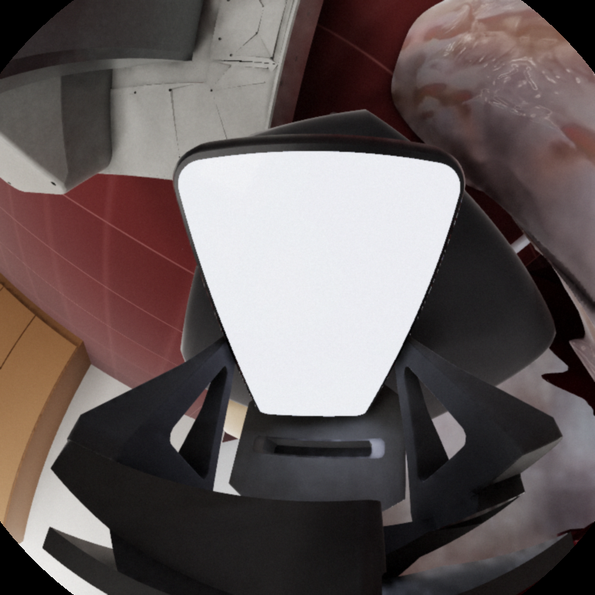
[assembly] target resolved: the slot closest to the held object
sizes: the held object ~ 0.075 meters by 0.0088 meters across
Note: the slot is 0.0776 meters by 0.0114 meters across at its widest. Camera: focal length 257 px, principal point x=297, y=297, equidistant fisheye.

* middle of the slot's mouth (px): x=314, y=448
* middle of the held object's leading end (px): x=312, y=411
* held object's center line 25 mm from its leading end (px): x=313, y=398
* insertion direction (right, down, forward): [0.33, 0.71, 0.62]
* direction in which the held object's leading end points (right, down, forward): [0.03, 0.71, 0.71]
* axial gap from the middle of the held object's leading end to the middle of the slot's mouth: 10 mm
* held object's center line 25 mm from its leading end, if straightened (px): x=301, y=396
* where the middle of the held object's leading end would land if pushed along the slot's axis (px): x=316, y=416
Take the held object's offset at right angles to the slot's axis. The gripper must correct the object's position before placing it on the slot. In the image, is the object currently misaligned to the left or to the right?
To the right
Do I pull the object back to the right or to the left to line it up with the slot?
left
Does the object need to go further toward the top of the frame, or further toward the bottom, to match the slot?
Further toward the bottom
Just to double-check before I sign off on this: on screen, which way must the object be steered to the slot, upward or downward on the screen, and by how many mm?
Downward, 25 mm
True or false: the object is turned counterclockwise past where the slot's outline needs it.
True
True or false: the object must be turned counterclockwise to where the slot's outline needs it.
False
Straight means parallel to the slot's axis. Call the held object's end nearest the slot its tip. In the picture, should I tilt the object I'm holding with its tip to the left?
No
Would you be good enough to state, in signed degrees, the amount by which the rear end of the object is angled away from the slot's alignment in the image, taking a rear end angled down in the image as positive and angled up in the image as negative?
+4°
